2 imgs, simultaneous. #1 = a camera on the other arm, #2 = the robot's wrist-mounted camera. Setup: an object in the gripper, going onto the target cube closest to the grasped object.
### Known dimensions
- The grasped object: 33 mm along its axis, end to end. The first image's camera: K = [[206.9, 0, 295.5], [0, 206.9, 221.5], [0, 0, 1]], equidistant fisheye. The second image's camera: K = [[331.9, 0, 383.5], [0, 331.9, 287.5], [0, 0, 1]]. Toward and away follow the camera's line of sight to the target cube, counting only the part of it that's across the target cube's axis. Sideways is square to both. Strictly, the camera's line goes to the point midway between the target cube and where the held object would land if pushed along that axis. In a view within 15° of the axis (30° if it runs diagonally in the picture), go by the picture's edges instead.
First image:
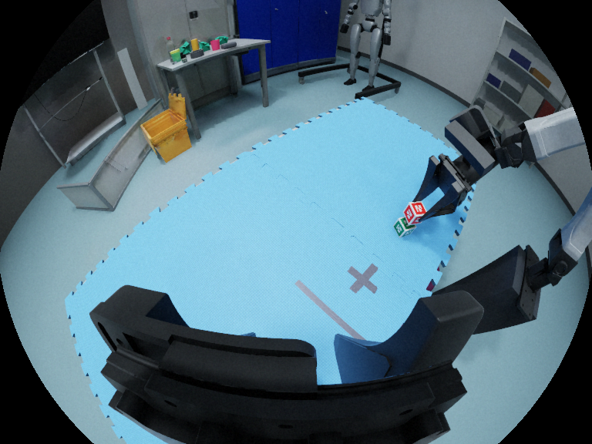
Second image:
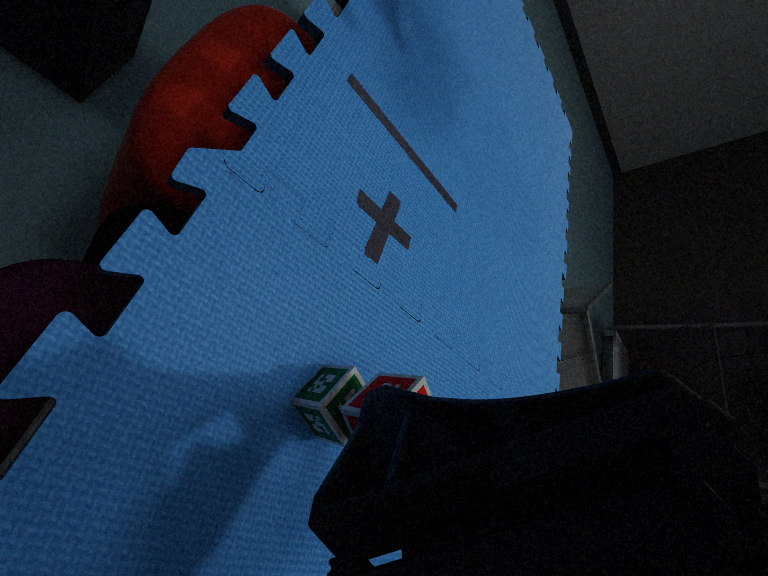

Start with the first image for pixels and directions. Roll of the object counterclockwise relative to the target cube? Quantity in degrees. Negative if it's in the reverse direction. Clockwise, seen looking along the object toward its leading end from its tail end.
-8.8

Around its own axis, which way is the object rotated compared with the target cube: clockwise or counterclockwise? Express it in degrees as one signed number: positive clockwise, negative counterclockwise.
8.8

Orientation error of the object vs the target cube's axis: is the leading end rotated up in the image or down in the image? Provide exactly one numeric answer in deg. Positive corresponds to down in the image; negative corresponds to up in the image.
0.5

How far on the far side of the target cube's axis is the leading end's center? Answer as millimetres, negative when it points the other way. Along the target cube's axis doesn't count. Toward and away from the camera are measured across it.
2.3

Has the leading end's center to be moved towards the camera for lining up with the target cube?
Yes

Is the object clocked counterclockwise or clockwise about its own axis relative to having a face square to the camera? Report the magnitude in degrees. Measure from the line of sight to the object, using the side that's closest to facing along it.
Clockwise, 33.1°

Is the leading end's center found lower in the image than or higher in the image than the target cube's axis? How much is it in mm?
0.0 mm

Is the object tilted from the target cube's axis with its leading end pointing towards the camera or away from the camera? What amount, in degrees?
0.0°
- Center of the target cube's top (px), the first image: (407, 222)
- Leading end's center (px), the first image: (411, 217)
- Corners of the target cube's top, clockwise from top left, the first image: (398, 218), (409, 214), (416, 227), (405, 231)
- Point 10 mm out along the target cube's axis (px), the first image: (409, 220)
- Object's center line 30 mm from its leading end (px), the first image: (418, 209)
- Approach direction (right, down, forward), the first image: [0.00, 0.52, 0.86]
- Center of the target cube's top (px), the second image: (351, 406)
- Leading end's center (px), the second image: (371, 414)
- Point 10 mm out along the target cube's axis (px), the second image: (362, 408)
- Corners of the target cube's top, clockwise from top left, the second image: (355, 365), (379, 405), (347, 449), (318, 407)
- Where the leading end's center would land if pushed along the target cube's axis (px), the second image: (350, 410)
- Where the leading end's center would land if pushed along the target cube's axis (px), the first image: (408, 222)
